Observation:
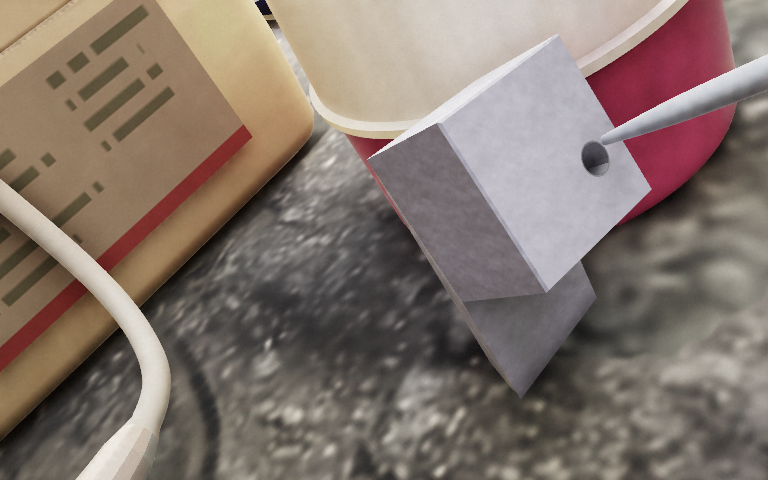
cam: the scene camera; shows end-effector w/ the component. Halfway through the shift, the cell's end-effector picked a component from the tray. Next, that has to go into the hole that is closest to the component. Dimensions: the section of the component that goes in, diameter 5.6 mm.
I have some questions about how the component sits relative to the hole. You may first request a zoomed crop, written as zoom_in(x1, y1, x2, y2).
zoom_in(530, 70, 670, 210)
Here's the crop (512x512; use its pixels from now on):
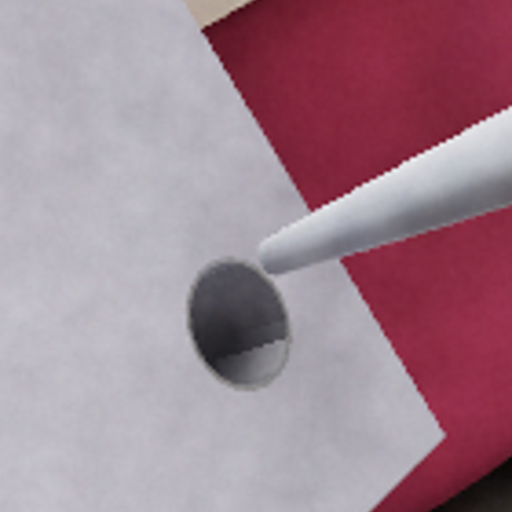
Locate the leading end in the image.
x=272, y=257
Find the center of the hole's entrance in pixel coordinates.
x=239, y=324
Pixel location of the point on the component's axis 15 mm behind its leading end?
x=457, y=180
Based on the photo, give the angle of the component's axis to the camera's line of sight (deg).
47 degrees
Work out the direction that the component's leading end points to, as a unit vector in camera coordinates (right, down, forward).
[-0.45, 0.18, 0.88]
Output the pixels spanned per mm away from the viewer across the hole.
11.9
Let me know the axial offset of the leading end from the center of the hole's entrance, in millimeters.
2.9 mm
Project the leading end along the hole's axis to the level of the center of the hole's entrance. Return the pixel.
x=240, y=268
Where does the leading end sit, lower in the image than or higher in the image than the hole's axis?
higher
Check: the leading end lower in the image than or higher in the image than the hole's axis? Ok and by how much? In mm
higher, 3.2 mm
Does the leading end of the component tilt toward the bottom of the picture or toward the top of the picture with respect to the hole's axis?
down
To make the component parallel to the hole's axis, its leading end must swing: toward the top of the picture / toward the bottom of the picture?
up
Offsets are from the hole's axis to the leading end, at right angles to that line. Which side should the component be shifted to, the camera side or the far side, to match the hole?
The camera side, 1.5 mm.
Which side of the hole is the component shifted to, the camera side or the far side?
The far side, 1.5 mm.
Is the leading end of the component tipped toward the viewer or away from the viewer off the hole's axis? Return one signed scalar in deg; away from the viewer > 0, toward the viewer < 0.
-1
